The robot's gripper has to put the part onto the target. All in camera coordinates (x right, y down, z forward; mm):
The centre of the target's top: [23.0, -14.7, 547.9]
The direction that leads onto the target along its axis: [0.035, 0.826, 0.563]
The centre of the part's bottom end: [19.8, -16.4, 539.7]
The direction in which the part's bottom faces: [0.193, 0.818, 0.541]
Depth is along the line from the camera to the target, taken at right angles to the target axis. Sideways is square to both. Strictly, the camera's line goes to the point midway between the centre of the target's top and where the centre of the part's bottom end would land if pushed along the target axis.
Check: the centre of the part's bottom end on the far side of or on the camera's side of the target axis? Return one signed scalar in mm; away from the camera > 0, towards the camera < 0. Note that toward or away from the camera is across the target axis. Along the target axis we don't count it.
-5.9

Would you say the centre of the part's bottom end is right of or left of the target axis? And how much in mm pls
left, 2.8 mm

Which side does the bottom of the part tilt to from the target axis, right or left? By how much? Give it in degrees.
right, 9.1 degrees
